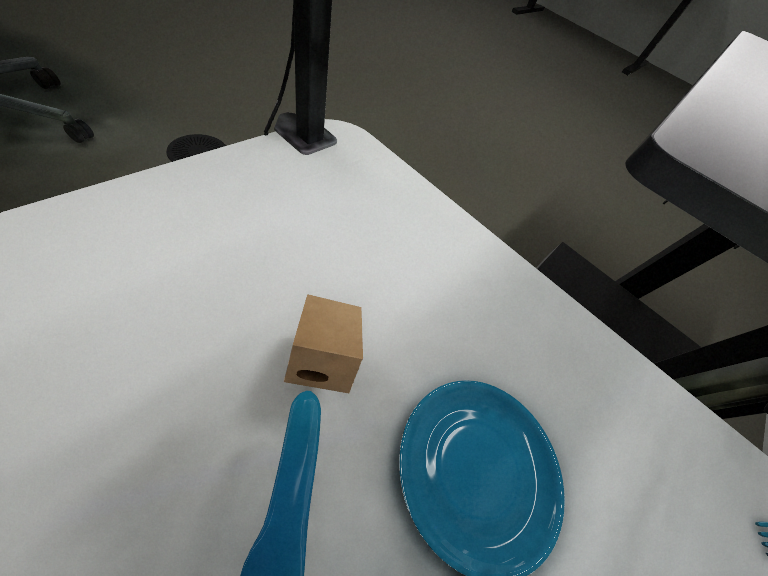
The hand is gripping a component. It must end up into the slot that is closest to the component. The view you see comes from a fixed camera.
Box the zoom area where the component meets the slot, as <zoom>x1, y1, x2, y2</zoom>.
<zoom>210, 310, 400, 500</zoom>
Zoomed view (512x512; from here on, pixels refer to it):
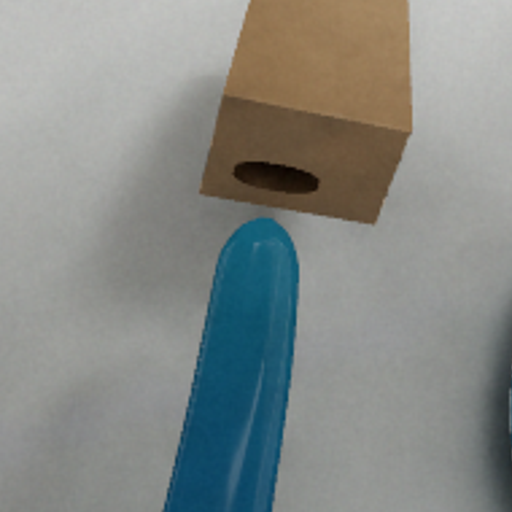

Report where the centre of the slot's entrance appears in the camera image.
(276, 177)

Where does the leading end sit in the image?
(265, 221)

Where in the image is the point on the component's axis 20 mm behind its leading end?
(244, 349)

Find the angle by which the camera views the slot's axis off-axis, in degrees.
44

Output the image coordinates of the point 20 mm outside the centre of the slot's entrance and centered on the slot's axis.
(259, 277)

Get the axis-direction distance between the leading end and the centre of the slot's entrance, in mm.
12.6

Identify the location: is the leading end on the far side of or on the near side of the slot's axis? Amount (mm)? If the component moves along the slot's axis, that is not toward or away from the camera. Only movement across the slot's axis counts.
3.3 mm to the near side

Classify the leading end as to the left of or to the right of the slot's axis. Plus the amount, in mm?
0.5 mm left

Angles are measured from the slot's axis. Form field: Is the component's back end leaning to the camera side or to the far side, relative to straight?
The back end leans 5° to the far side.
